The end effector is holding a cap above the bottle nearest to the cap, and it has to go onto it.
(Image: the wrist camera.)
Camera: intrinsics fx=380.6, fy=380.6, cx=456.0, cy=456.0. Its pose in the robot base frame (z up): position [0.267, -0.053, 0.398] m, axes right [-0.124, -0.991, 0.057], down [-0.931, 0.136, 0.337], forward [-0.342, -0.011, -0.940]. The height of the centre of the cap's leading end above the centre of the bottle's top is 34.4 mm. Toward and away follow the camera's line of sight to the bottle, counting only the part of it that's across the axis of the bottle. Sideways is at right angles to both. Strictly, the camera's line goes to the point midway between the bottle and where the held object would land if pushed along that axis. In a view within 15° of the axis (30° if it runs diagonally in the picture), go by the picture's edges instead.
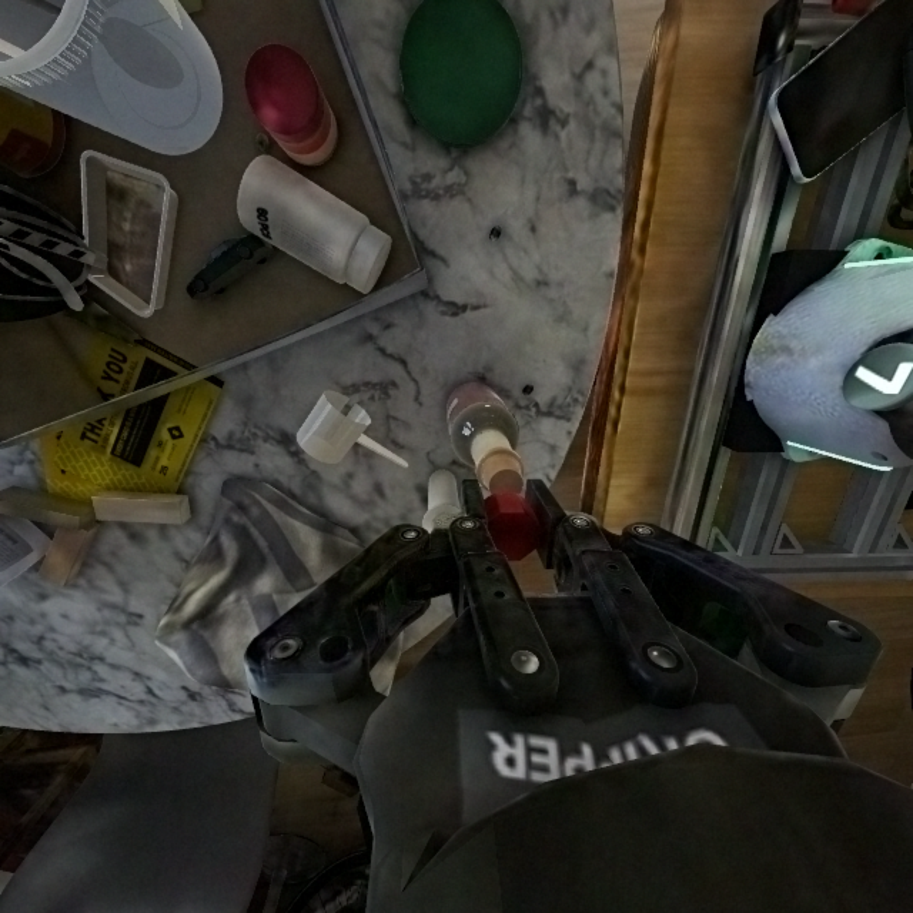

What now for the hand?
Swing the cap's tail end 5° towards the camera, pivoting on its leading end. Shift the cap 6.3 mm right and 4.1 mm away from the camera. Then push it straight on.
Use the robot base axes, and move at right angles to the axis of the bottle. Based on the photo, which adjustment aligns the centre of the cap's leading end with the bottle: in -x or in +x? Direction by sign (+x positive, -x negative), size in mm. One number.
-2.4
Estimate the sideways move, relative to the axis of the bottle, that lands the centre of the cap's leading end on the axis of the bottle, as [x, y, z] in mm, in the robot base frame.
[-2.4, -7.1, 0.0]
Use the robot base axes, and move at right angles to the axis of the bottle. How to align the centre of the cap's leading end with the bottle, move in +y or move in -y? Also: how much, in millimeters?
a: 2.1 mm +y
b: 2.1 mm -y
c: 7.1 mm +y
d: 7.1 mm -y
d
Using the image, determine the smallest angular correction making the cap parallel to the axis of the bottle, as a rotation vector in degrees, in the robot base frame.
[0, 5, 0]
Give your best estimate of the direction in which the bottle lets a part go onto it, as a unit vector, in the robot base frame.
[0.00, 0.00, -1.00]
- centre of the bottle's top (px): (506, 485)
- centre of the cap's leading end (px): (503, 516)
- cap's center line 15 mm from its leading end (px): (510, 538)
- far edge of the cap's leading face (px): (512, 537)
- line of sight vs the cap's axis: 35°
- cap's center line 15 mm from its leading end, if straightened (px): (510, 535)
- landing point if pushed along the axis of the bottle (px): (491, 483)
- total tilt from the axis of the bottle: 5°
